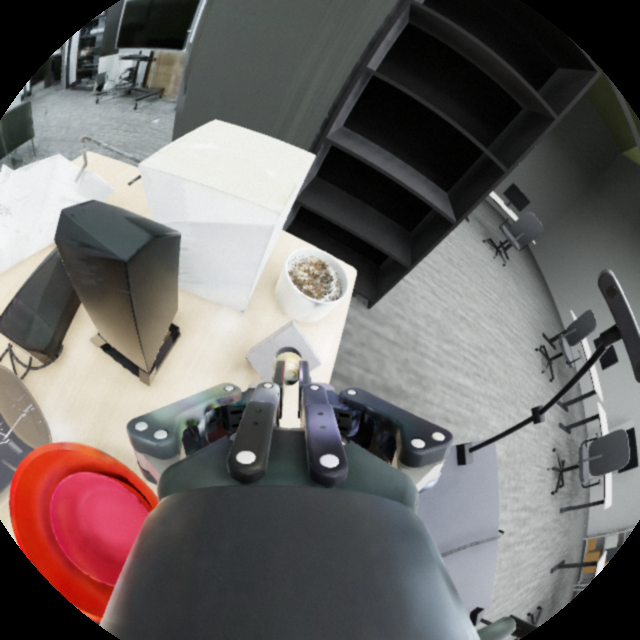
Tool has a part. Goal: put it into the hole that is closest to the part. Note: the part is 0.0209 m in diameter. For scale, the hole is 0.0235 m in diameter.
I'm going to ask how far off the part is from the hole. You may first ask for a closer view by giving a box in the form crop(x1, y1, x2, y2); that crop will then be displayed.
crop(240, 320, 340, 420)
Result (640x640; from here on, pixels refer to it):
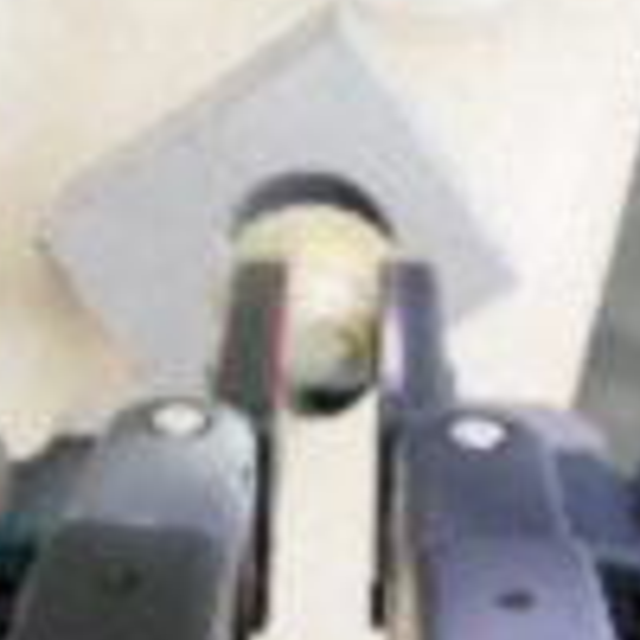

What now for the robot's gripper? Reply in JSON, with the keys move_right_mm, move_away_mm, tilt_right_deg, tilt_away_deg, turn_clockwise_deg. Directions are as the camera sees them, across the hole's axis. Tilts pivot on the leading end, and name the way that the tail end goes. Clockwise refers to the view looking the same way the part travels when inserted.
{"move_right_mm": -0.6, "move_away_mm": 6.9, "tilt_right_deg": 0, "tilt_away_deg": 1, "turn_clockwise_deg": 0}
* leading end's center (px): x=310, y=299
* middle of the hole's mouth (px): x=307, y=256
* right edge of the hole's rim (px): x=396, y=260
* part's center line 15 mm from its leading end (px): x=310, y=341
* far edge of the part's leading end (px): x=307, y=389
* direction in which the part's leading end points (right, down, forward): [-0.12, -0.11, 0.99]

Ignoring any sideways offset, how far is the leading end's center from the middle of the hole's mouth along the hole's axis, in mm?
Hard to tell from this far: probably 29 to 52 mm. A closer look would settle it.
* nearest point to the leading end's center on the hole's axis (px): x=303, y=358
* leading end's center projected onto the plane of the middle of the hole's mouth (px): x=313, y=206
